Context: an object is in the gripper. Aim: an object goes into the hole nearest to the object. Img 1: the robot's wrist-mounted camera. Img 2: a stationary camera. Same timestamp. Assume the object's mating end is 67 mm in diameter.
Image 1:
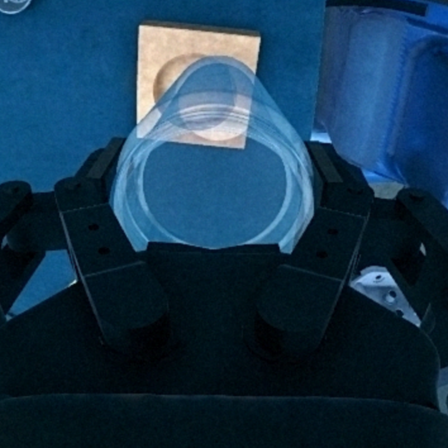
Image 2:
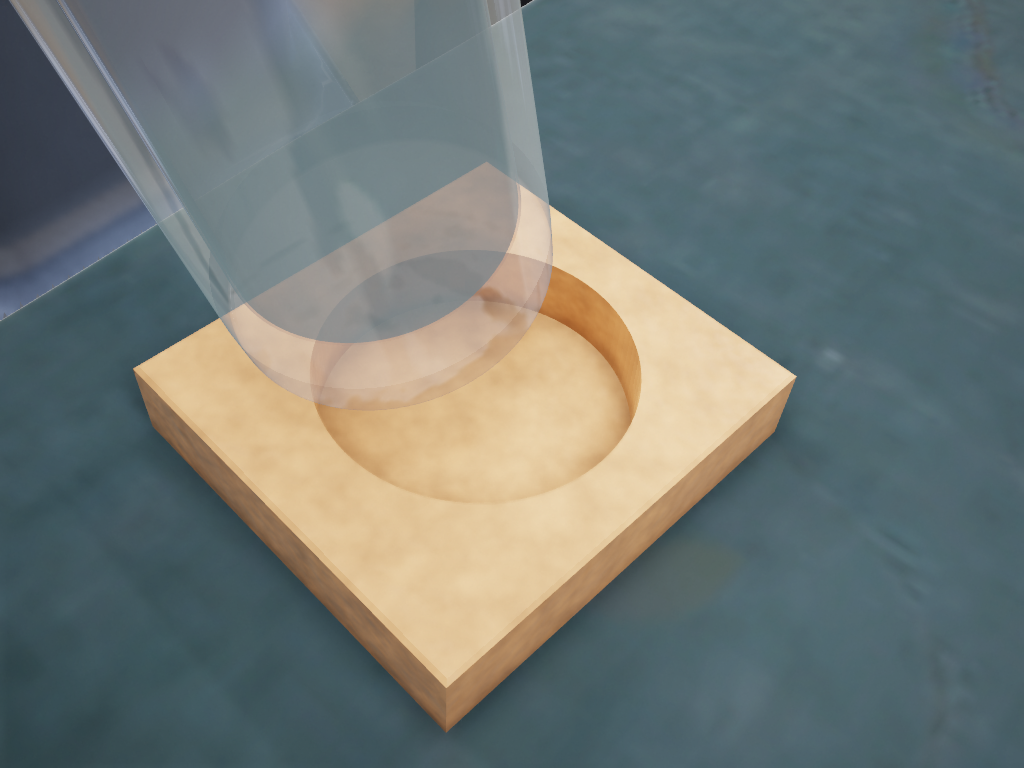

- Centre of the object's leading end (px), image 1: (218, 98)
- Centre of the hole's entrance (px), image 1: (194, 93)
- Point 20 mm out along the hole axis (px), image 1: (192, 104)
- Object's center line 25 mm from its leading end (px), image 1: (217, 104)
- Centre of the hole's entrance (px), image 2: (477, 364)
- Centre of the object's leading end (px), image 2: (389, 266)
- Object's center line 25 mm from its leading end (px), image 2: (359, 186)
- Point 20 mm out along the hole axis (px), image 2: (479, 297)
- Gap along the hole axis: 18.8 mm
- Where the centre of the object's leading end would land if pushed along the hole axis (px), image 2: (392, 329)
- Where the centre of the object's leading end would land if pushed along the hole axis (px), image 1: (218, 88)
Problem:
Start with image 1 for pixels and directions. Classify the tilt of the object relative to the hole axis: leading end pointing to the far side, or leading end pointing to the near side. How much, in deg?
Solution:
14° to the far side
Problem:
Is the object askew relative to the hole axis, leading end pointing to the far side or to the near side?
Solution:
Far side
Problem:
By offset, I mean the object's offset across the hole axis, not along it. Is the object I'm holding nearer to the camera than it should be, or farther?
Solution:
It's nearer than it should be.
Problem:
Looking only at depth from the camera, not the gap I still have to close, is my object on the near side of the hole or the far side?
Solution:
It's on the near side.
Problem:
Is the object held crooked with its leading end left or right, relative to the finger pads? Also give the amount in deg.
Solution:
0°
